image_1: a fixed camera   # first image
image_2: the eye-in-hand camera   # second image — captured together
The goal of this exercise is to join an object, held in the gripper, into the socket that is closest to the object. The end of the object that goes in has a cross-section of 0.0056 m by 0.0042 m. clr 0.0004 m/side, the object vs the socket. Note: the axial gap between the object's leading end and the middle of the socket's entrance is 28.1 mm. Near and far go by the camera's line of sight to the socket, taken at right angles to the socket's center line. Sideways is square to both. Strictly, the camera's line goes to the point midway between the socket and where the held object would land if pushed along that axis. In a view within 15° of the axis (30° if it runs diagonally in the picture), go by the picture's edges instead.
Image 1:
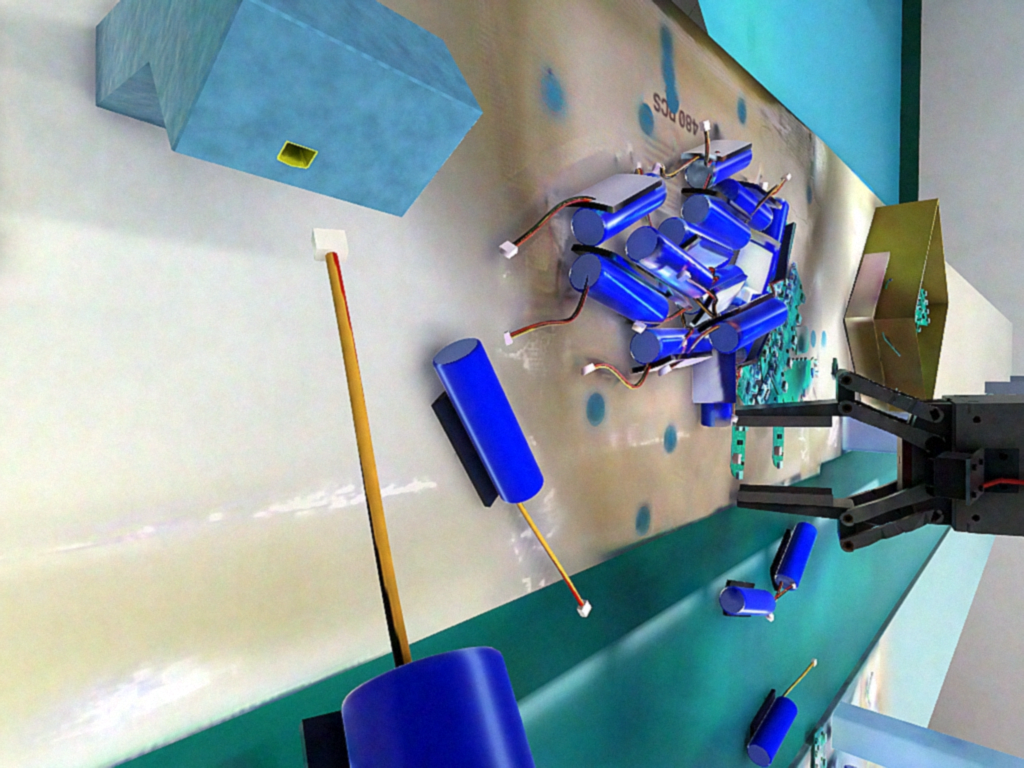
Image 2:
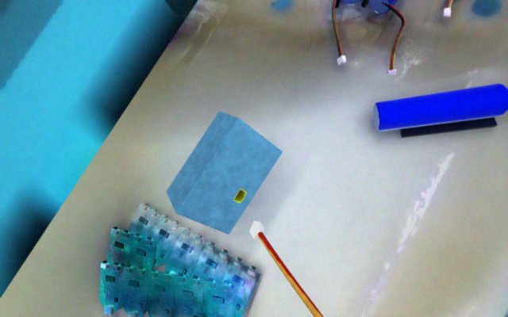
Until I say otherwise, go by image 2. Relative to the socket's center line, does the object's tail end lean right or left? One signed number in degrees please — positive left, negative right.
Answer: 9
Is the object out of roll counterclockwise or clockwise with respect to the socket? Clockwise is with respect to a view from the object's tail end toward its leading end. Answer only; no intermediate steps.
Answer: Counterclockwise
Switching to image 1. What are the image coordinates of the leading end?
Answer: [327, 235]
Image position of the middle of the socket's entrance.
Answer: [296, 156]
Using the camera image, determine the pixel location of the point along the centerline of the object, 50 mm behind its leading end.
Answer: [381, 471]
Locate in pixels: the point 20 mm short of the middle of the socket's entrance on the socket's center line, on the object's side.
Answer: [322, 226]
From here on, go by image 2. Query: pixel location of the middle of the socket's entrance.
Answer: [240, 196]
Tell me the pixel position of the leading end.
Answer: [254, 226]
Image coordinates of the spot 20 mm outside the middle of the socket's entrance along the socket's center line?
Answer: [258, 213]
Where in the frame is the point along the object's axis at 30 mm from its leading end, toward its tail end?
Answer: [286, 283]
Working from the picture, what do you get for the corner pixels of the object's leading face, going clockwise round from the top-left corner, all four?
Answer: [253, 220], [260, 221], [256, 231], [249, 231]
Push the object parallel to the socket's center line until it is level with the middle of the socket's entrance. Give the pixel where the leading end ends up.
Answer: [229, 198]
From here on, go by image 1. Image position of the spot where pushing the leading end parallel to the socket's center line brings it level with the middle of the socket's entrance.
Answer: [289, 131]
